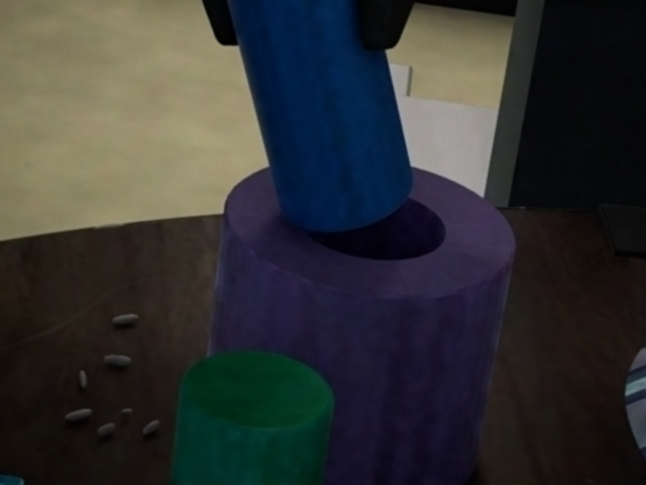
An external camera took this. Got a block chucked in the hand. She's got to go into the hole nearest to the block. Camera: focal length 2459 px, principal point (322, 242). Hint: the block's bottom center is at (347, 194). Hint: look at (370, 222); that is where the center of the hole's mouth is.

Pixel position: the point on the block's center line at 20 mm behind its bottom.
(328, 117)
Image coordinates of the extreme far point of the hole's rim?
(375, 188)
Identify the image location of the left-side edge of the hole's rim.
(294, 211)
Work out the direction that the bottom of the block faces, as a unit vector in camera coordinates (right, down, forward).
[0.21, 0.81, 0.54]
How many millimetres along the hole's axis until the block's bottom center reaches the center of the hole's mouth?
7 mm
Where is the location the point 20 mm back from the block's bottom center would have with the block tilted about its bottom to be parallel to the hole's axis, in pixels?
(359, 112)
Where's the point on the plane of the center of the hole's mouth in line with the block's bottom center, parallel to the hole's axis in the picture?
(343, 221)
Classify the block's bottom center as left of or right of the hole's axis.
Left
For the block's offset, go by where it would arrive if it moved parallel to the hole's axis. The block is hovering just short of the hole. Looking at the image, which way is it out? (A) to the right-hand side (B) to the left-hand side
B
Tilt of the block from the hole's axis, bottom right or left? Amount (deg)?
18 degrees right
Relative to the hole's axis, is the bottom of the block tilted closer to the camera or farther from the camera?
Farther
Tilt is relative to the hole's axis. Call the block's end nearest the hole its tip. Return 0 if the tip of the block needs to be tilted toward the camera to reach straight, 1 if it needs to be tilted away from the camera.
0
